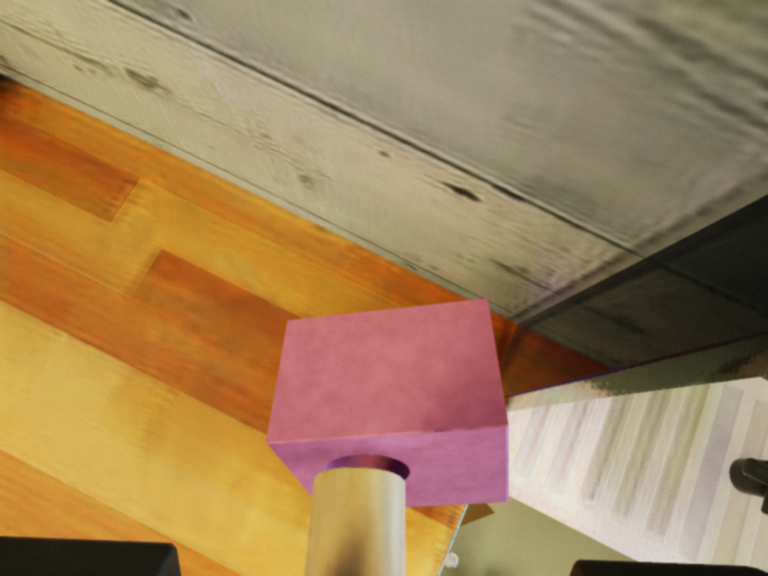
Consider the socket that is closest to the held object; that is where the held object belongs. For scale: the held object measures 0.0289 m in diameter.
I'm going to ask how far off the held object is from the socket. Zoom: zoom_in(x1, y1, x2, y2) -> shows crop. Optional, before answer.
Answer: zoom_in(230, 296, 510, 576)
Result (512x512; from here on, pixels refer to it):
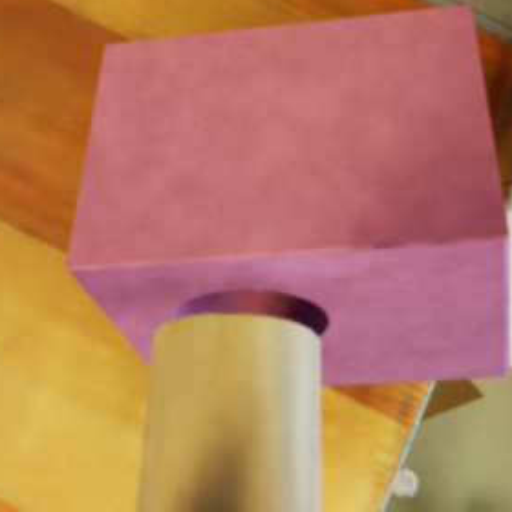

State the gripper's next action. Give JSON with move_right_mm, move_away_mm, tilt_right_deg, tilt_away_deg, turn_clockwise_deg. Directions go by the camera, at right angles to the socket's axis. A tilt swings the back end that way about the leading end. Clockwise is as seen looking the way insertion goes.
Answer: {"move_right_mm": 2.5, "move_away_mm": 18.1, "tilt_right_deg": 0, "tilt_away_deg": -5, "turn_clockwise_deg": 0}
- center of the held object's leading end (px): (237, 336)
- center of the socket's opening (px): (251, 321)
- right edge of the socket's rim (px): (328, 324)
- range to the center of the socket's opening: 18.9 cm
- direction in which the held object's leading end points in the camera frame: [0.02, -0.80, 0.59]
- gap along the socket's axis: 0.0097 m
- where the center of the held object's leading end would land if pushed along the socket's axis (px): (239, 282)
